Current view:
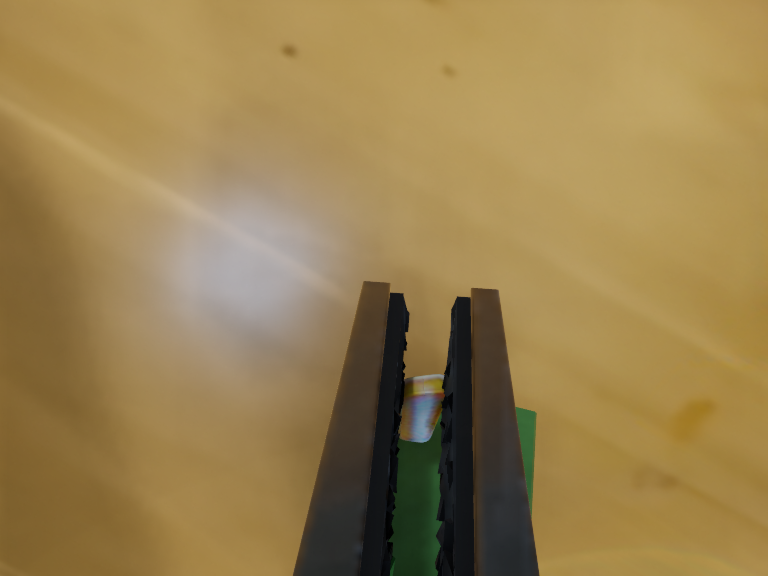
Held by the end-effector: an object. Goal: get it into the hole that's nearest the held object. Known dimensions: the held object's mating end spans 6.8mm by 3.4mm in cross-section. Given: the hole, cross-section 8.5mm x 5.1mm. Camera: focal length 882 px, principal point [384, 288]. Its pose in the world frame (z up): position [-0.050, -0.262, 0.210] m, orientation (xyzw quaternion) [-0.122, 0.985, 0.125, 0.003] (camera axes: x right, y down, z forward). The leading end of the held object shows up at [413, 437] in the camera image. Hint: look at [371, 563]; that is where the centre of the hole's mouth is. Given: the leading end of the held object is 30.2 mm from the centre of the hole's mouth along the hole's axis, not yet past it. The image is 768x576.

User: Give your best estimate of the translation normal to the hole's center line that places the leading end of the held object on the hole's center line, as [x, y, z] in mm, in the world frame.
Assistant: [0.2, 4.4, 7.0]
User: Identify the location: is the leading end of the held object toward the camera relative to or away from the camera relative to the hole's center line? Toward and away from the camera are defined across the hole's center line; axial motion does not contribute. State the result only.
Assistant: away
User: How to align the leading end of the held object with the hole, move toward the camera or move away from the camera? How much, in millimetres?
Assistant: 8.2 mm toward
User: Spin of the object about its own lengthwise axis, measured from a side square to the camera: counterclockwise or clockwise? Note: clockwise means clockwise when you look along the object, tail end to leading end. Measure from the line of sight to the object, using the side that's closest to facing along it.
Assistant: counterclockwise
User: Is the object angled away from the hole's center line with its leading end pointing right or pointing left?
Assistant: right
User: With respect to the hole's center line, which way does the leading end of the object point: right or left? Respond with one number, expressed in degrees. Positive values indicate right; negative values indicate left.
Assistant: 4
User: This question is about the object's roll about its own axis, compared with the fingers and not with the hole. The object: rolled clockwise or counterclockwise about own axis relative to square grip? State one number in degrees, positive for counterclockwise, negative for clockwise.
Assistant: 6
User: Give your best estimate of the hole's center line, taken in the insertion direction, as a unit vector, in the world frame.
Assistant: [0.00, 0.85, -0.53]
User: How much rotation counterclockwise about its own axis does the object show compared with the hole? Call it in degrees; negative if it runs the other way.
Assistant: 11
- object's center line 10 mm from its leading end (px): [422, 401]
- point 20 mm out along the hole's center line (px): [392, 510]
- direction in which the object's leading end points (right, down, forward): [-0.12, 0.68, 0.72]
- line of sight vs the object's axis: 35°
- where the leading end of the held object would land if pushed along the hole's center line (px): [379, 523]
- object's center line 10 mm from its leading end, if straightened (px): [426, 402]
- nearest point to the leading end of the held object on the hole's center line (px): [404, 479]
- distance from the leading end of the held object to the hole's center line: 8.3 mm
